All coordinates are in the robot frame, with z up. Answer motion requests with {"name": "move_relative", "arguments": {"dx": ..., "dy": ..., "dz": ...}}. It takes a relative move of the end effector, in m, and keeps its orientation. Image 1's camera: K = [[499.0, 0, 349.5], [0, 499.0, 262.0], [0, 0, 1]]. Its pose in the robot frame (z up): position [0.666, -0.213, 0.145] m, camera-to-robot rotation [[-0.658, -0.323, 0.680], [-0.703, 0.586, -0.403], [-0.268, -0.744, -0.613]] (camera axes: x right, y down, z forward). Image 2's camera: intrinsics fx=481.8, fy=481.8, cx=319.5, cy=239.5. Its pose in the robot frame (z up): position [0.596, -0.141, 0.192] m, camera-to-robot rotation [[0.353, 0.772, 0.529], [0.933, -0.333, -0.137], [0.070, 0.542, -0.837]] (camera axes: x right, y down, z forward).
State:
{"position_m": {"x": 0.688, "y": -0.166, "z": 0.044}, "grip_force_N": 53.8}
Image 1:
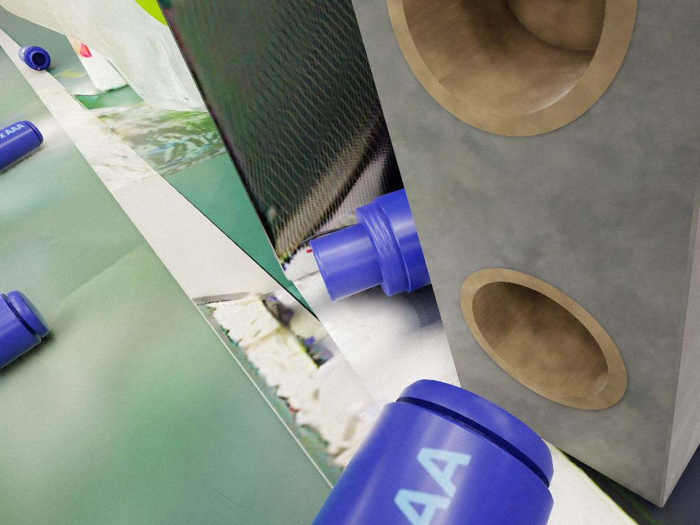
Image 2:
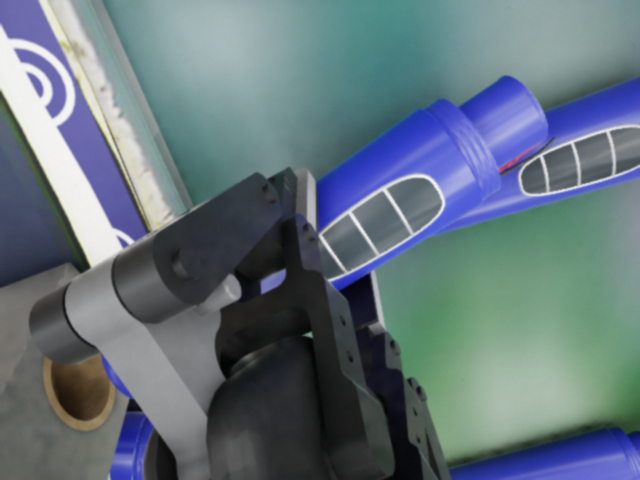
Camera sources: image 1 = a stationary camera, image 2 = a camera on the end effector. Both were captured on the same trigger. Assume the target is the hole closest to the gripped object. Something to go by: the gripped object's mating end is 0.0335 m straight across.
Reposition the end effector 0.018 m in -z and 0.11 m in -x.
{"name": "move_relative", "arguments": {"dx": -0.110, "dy": 0.000, "dz": -0.018}}
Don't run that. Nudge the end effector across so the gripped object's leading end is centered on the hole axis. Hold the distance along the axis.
{"name": "move_relative", "arguments": {"dx": 0.008, "dy": 0.000, "dz": -0.013}}
